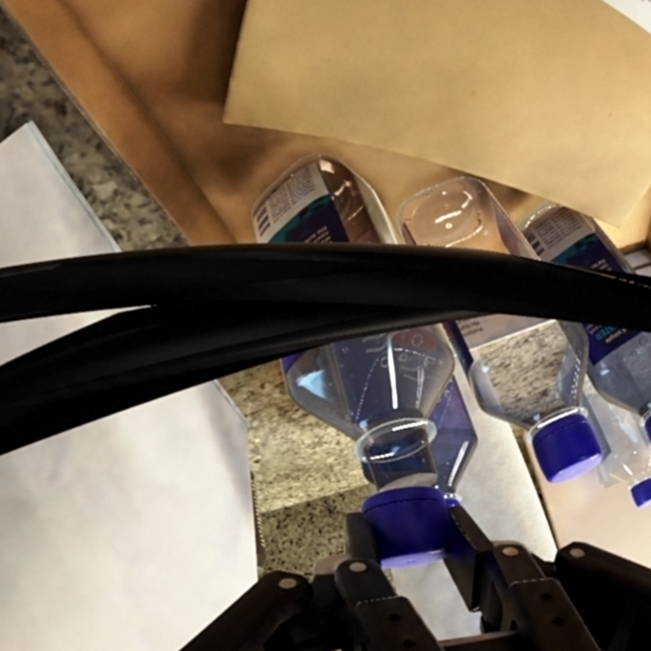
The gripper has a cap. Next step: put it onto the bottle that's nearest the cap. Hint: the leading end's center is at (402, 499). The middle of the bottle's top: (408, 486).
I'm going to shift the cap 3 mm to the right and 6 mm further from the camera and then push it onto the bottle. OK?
No. Swing the cap's tail end 8° to the right, pivoting on its leading end. Then make that move, and push it straight on.
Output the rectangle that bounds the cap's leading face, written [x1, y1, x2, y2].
[360, 485, 443, 512]
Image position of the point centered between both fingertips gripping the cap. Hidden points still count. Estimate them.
(403, 533)
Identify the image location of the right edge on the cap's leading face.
(443, 493)
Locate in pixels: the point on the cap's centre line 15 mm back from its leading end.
(407, 541)
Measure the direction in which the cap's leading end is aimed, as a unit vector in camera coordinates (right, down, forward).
[-0.06, -0.88, 0.46]
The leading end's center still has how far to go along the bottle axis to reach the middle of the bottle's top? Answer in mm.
6 mm
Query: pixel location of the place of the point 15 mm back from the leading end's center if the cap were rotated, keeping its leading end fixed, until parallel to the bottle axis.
(413, 540)
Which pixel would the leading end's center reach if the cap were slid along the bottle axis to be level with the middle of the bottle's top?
(397, 484)
